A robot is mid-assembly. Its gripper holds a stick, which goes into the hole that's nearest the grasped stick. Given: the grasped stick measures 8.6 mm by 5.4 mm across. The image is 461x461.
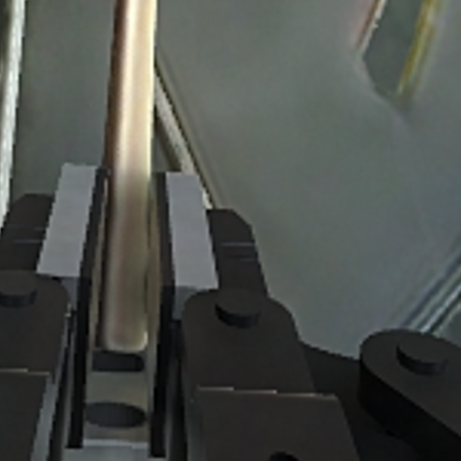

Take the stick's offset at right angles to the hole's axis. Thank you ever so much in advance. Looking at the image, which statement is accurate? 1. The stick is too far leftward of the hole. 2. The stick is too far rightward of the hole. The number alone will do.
2
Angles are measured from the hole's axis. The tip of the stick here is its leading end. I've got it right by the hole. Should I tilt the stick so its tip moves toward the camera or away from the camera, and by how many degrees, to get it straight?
Tip away from the camera, 4°
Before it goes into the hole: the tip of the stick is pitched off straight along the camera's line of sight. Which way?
Toward the lens
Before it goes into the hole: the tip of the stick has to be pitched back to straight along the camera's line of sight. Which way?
Away from the lens
